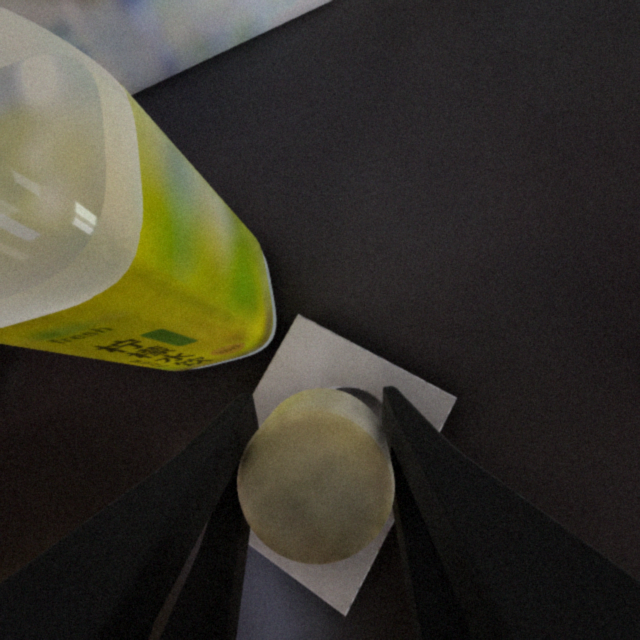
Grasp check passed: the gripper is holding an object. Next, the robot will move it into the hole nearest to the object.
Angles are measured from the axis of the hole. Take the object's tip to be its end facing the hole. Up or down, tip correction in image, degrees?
Down 14°

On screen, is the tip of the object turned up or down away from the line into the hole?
up

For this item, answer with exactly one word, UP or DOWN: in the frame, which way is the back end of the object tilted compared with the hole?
DOWN

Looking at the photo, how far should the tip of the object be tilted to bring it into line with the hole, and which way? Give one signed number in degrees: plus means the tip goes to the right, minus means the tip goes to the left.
6°
